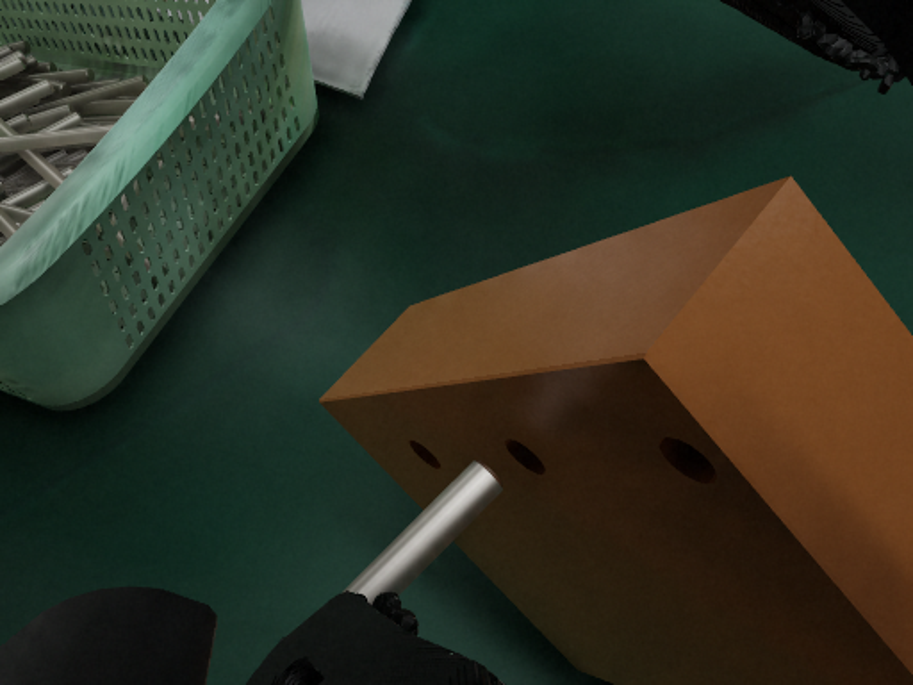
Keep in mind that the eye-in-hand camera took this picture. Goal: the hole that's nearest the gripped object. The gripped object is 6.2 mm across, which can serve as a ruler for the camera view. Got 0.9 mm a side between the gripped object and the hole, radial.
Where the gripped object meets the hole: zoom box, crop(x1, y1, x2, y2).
crop(240, 340, 540, 640)
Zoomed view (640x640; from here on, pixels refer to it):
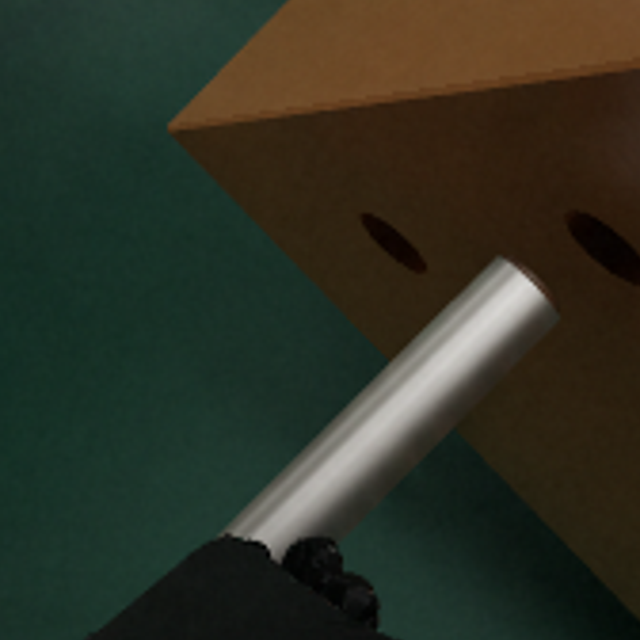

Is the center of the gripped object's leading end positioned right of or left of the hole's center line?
left

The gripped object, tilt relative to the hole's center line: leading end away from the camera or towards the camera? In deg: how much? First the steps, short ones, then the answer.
If it were straight, the gripped object would be seen about 73° from end-on
It's seen about 83° from end-on
Its back end leans 83 - 73 = 10° away from the camera, so its leading end points towards the camera
=> towards, 10°

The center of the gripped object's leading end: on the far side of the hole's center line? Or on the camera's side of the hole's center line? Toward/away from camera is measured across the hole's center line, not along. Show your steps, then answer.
Leading end at (534, 281), hole at (607, 248)
Gap along the axis ≈ 6.8 mm
Pushed straight in, it lands at (593, 212)
Its miss has a component of 18.7 px towards the camera
Scale that way ≈ 4.52 px/mm
Offset = 18.7 / 4.52 = 4.1 mm
=> camera's side

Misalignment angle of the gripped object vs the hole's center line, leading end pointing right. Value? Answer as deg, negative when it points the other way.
5

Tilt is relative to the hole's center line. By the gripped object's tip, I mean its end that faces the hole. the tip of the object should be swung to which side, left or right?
left
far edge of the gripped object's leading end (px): (532, 286)
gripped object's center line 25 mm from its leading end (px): (277, 540)
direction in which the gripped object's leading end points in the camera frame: [0.71, -0.68, 0.19]
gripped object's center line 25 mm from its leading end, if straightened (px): (300, 558)
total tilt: 11°
